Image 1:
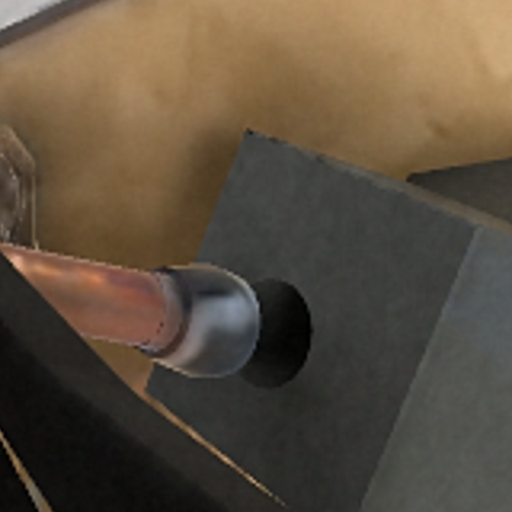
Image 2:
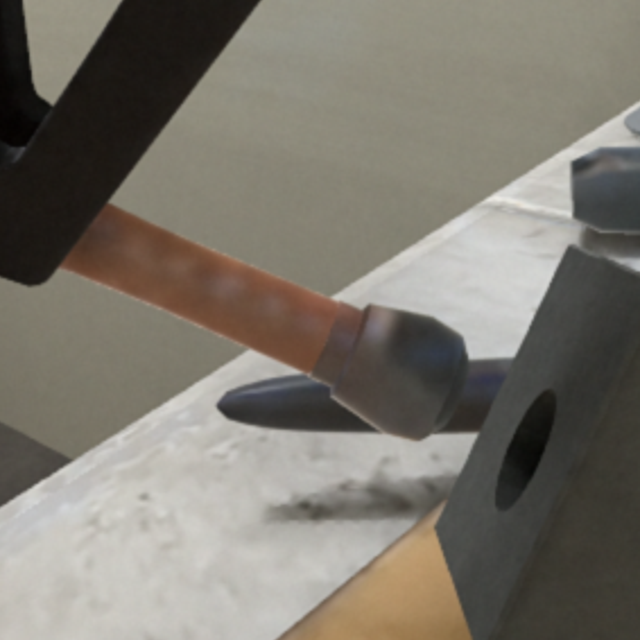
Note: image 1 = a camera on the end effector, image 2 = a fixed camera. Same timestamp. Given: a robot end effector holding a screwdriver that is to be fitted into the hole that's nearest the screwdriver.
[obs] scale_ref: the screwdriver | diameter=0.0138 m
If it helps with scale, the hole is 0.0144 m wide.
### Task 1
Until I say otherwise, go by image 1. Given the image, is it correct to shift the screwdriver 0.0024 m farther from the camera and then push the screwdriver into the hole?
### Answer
Yes. It's already straight, so go ahead.
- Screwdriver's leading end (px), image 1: (232,326)
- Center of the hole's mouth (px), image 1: (268,333)
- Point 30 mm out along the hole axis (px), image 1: (96,300)
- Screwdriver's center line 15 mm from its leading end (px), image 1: (143,309)
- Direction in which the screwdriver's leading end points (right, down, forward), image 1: [0.82, 0.23, 0.53]
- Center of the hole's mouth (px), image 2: (524,449)
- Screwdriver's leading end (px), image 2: (454,394)
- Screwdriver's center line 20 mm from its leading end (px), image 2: (286,322)
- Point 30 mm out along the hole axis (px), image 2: (273,335)
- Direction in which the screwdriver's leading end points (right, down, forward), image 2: [0.92, 0.39, -0.05]
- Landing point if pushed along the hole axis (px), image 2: (532,429)
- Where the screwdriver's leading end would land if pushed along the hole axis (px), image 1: (282,335)

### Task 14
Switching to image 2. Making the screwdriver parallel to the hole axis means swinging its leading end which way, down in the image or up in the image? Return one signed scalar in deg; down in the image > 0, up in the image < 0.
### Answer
+1.1
